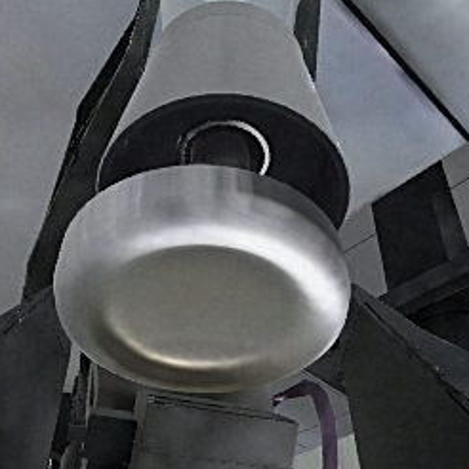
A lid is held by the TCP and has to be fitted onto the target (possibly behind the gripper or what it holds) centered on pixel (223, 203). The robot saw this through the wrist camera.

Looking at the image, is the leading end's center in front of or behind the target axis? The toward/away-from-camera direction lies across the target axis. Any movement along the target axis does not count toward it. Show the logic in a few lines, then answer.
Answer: Leading end at (202, 277), target at (223, 203)
Gap along the axis ≈ 20.1 mm
Pushed straight on, it lands at (205, 217)
Its miss has a component of 14.0 px away from the viewer
Scale that way ≈ 3.0 px/mm
Offset = 14.0 / 3.0 = 4.7 mm
Final answer: Behind
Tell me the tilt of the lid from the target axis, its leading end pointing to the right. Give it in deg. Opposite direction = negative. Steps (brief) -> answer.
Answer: Leading end at (202, 277)
10 mm back along its center line: (201, 311)
If it were straight, that would be at (200, 311)
The difference has a component of 0.9 px to the right
At about 4.55 px/mm, that's 0.9 / 4.55 = 0.2 mm
Its tail end leans asin(0.2 / 10) = 1° that way, so its leading end points to the left
Final answer: -1
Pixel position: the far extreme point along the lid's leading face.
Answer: (200, 357)
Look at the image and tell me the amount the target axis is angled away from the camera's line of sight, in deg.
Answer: 42
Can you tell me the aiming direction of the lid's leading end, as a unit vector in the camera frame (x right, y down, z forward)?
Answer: [0.02, -0.76, 0.65]
